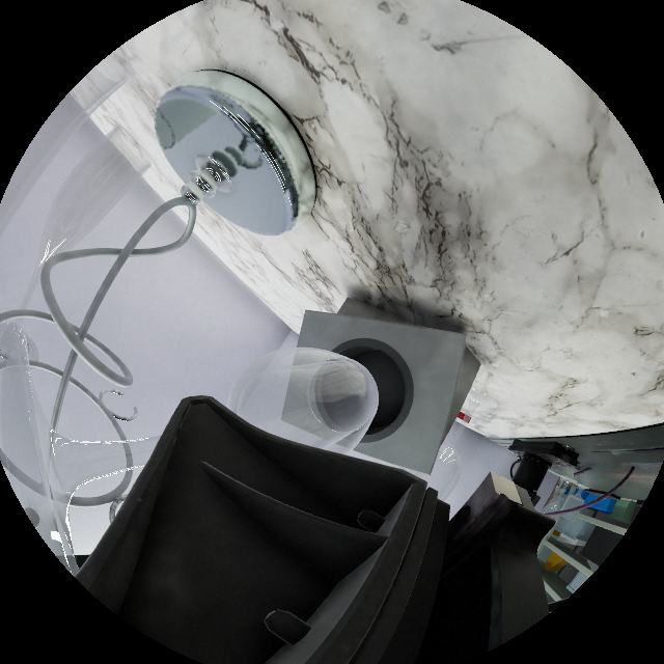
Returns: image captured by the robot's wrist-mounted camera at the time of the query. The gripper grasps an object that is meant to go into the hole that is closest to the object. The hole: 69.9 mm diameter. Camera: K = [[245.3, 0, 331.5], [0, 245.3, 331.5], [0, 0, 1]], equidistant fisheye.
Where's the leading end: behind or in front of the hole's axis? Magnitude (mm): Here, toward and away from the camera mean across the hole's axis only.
11.2 mm behind

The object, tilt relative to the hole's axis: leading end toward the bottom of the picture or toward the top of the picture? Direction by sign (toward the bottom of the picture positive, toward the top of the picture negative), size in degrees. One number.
-5

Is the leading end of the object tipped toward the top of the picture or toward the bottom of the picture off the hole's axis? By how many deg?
5° up

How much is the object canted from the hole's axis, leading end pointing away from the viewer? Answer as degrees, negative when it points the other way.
1
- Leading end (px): [340, 396]
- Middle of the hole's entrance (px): [360, 390]
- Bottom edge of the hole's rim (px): [366, 434]
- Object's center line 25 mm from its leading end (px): [324, 402]
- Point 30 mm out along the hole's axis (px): [344, 393]
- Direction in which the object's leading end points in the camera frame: [0.44, 0.09, 0.89]
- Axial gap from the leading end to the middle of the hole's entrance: 13.3 mm
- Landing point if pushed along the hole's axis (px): [347, 395]
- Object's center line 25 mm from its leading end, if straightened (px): [323, 399]
